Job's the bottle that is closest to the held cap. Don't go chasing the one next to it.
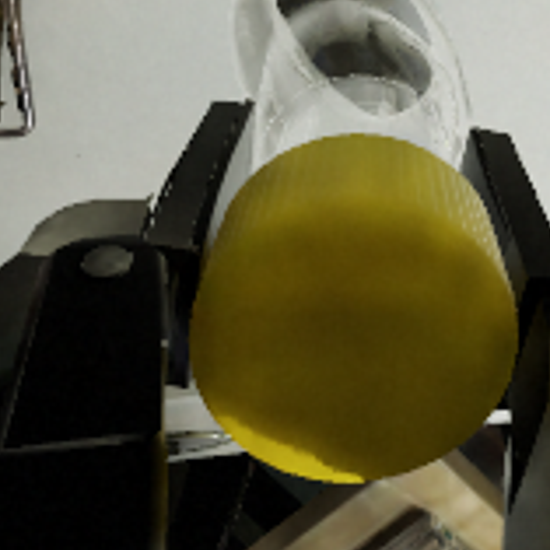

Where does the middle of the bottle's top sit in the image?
(356, 224)
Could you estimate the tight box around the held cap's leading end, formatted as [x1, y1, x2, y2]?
[215, 132, 494, 376]
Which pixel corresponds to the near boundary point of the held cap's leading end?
(359, 132)
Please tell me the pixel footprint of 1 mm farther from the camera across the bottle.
6.5
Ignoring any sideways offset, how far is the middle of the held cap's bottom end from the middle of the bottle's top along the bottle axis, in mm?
11.1 mm
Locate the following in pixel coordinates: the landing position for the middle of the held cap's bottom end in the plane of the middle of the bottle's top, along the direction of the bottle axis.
(357, 219)
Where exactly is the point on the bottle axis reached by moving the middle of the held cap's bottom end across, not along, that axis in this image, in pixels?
(355, 266)
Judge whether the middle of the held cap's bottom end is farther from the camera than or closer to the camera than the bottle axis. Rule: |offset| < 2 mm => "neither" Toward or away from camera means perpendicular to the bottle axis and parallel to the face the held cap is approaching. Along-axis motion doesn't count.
neither
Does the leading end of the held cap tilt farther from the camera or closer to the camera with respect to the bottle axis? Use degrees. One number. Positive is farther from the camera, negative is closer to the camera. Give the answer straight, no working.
-4
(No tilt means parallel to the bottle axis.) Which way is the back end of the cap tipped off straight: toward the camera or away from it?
The back end is tipped away from the camera.
